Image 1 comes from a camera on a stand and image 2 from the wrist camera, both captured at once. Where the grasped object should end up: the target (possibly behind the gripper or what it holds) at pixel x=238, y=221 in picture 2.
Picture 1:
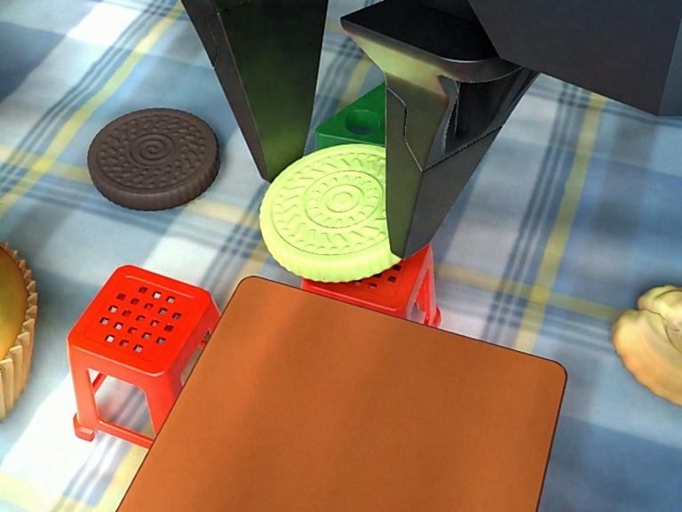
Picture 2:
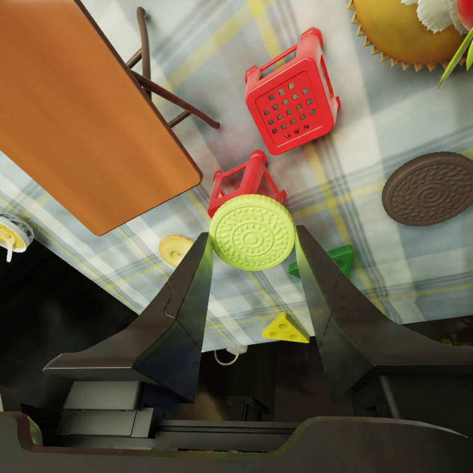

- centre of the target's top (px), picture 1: (367, 258)
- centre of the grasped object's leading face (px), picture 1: (346, 219)
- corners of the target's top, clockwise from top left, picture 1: (335, 207), (434, 233), (403, 314), (297, 283)
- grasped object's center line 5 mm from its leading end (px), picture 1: (343, 205)
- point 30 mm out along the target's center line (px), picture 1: (371, 177)
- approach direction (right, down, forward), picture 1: [-0.01, 0.64, 0.77]
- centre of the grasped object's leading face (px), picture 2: (252, 231)
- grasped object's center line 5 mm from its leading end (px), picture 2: (252, 237)
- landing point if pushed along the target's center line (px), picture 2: (254, 223)
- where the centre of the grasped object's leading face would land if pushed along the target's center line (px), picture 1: (346, 238)

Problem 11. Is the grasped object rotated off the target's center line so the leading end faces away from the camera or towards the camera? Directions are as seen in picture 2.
away

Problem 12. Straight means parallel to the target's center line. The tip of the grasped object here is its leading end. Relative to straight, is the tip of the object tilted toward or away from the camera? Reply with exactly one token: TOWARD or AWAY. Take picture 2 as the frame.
AWAY

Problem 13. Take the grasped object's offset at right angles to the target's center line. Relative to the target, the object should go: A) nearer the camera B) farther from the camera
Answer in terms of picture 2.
B

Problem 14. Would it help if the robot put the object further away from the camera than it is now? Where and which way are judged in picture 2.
Yes

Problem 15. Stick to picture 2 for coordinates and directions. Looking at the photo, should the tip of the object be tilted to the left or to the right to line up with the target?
To the right.

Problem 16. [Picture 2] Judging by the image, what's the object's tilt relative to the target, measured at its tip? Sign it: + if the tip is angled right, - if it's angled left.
-7°

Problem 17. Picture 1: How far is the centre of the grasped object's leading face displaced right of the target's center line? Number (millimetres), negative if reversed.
-6

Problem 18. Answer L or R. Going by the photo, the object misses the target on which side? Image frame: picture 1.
L

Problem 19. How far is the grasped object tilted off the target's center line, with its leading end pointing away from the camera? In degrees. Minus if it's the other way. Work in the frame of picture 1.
-2

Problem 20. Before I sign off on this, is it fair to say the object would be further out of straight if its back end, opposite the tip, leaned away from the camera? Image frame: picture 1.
Yes
